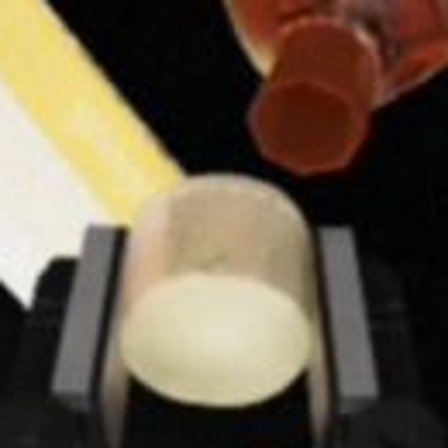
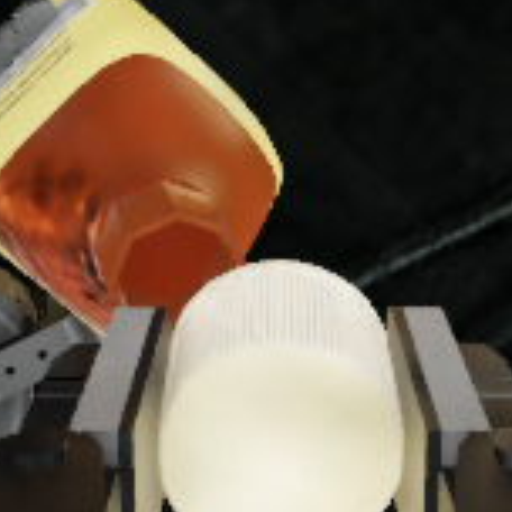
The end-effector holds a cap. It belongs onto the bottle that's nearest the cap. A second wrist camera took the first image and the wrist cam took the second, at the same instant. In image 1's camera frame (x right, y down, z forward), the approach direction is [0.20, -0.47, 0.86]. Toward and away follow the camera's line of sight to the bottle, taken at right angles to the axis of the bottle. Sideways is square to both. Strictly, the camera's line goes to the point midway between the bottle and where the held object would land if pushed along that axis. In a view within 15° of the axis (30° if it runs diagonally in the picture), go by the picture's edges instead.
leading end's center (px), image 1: (217, 241)
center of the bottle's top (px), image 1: (304, 126)
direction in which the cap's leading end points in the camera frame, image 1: [-0.05, -0.44, 0.90]
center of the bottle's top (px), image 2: (179, 282)
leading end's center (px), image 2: (281, 361)
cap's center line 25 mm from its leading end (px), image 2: (281, 457)
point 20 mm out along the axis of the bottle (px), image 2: (200, 325)
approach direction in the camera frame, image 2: [-0.23, -0.19, 0.95]
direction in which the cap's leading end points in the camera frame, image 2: [0.01, -0.25, 0.97]
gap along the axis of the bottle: 37.1 mm
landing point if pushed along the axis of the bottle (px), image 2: (228, 274)
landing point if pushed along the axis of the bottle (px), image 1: (264, 122)

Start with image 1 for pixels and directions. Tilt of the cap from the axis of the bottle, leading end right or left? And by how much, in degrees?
left, 12.8°

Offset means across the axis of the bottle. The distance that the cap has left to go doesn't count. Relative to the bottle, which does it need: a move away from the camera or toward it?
toward

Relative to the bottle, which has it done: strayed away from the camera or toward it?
away

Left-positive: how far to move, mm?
-8.0 mm

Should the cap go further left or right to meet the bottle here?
right

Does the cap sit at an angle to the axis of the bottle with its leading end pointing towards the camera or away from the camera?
away

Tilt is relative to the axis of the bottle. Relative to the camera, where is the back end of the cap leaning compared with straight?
Toward the camera
